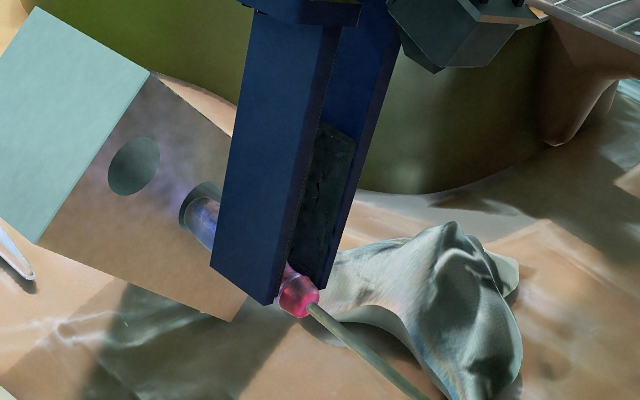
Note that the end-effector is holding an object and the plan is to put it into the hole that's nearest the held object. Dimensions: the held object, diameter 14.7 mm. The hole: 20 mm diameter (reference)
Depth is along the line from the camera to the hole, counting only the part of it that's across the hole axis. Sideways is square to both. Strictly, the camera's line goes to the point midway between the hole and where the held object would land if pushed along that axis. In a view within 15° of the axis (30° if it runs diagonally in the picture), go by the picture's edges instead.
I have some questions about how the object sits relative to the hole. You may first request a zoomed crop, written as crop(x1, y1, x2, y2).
crop(130, 140, 260, 270)
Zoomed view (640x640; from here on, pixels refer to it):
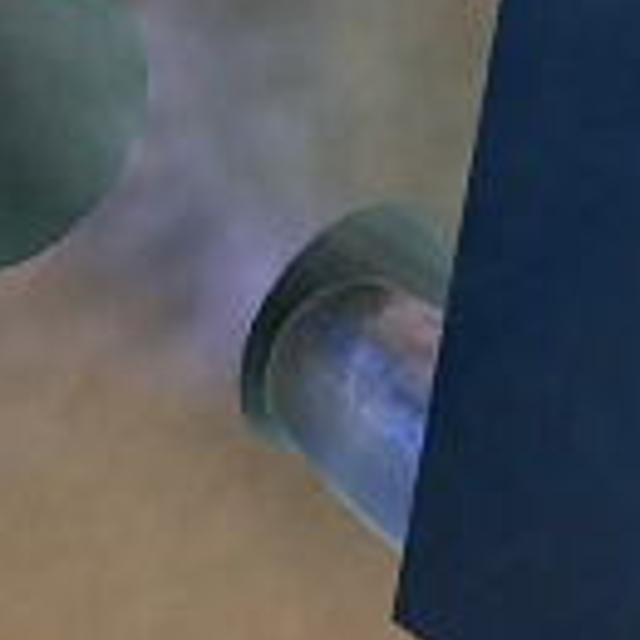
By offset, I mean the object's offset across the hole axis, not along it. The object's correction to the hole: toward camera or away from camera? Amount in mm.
Away from camera, 5.5 mm.
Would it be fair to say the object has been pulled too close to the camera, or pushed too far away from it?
pulled
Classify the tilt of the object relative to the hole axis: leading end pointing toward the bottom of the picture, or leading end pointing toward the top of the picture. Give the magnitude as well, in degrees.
up, 5 degrees
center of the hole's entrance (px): [347, 329]
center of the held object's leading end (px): [324, 343]
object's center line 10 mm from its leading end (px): [414, 419]
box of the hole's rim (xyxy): [240, 202, 450, 453]
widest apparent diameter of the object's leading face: 177 px
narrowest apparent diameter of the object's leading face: 106 px
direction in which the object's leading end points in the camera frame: [-0.69, -0.51, 0.51]
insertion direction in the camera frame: [-0.74, -0.45, 0.50]
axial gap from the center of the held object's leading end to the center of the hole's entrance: 3.1 mm
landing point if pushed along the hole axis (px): [294, 323]
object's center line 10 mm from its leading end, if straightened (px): [422, 410]
